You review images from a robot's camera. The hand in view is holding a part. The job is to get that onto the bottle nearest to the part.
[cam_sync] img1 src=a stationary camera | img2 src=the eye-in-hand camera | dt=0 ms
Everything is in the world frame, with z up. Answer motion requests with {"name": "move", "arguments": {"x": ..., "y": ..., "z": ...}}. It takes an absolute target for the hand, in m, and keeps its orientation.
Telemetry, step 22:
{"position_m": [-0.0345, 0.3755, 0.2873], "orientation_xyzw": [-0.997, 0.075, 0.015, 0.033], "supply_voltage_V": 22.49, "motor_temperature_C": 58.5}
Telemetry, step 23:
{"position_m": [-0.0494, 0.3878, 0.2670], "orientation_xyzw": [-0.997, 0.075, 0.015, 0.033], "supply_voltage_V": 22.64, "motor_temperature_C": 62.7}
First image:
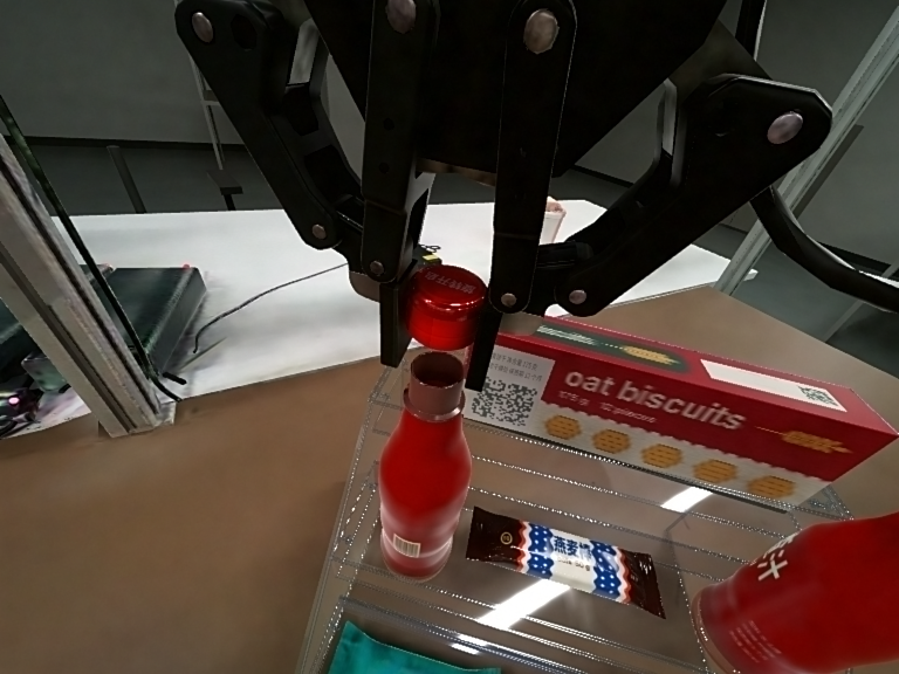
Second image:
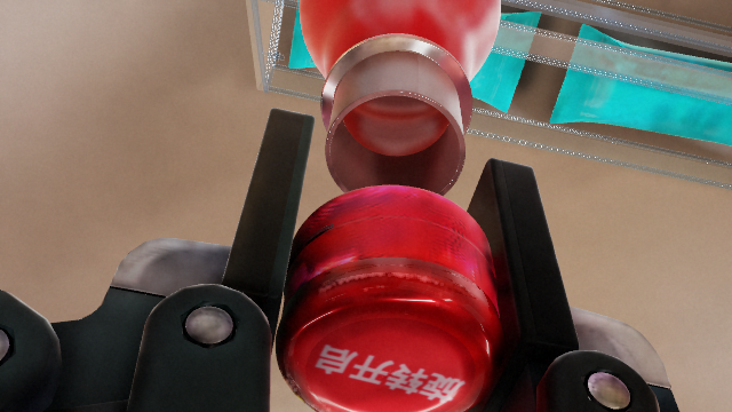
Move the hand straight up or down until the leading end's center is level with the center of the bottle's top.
{"name": "move", "arguments": {"x": -0.0494, "y": 0.3878, "z": 0.2423}}

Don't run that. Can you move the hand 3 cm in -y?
{"name": "move", "arguments": {"x": -0.0494, "y": 0.3578, "z": 0.2670}}

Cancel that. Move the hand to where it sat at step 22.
{"name": "move", "arguments": {"x": -0.0345, "y": 0.3755, "z": 0.2873}}
